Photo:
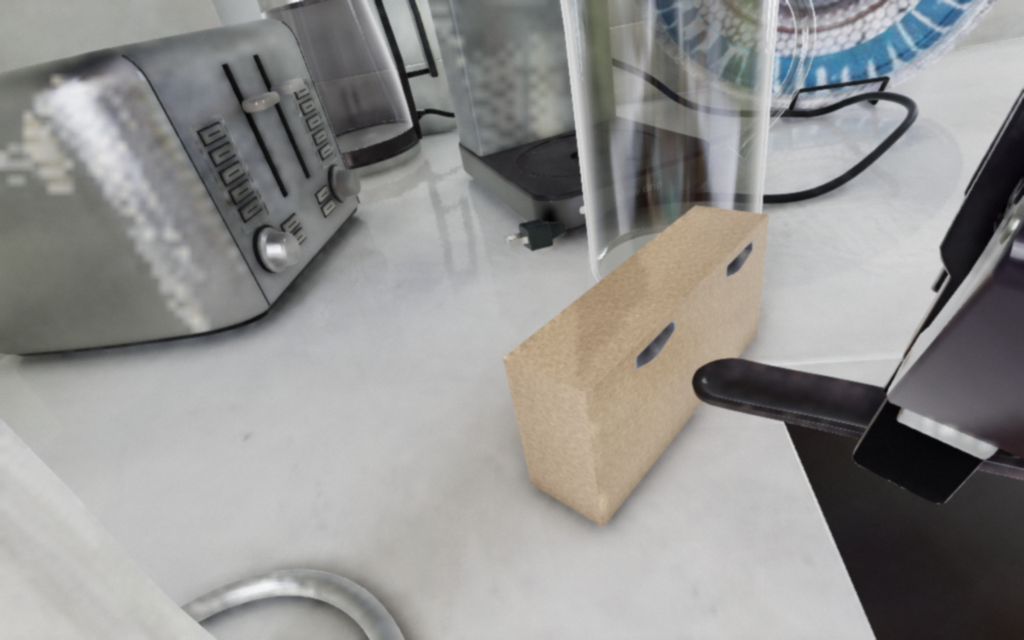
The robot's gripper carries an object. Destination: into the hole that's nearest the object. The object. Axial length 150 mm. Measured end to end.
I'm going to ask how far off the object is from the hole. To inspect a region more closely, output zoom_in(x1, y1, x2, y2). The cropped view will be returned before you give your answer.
zoom_in(520, 210, 880, 570)
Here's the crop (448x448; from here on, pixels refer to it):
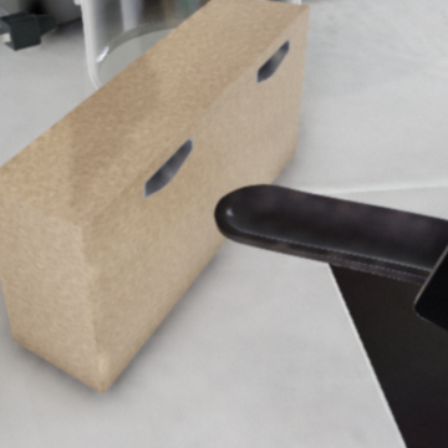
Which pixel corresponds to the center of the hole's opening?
[169, 170]
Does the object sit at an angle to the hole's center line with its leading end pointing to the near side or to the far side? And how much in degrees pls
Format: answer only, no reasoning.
far side, 3°
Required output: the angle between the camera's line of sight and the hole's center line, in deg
66°
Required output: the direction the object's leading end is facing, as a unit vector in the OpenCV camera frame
[-0.71, -0.16, 0.68]
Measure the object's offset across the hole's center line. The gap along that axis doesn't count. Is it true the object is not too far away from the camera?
Yes
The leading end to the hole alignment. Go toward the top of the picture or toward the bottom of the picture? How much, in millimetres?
up, 5 mm
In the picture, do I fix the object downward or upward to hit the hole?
Fix it upward in the picture.
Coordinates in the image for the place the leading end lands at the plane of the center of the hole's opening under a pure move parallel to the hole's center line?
[153, 181]
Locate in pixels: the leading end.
[219, 204]
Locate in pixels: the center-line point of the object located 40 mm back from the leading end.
[376, 242]
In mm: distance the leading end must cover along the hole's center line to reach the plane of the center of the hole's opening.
21 mm
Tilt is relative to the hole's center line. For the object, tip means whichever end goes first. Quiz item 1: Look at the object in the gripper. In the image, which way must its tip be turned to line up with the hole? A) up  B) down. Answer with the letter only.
A
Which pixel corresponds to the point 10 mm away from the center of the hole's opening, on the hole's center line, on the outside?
[199, 179]
